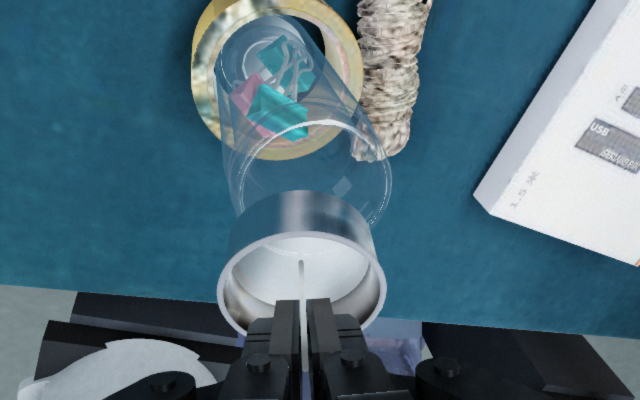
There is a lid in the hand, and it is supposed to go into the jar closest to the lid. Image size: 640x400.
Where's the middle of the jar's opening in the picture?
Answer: [315, 193]

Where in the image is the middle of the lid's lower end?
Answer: [300, 247]

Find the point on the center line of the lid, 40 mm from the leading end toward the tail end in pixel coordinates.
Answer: [304, 347]

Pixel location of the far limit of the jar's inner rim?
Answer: [332, 248]

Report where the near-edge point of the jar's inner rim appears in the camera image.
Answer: [295, 130]

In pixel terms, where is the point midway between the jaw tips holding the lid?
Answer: [304, 341]

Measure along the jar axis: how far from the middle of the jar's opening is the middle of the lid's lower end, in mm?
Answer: 30.0 mm

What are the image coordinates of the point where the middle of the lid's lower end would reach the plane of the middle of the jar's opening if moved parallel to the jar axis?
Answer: [287, 202]

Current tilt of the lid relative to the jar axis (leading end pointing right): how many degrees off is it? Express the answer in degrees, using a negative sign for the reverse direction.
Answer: +9

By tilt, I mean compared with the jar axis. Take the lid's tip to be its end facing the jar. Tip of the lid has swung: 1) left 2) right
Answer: 2

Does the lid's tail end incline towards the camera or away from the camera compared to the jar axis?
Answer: away
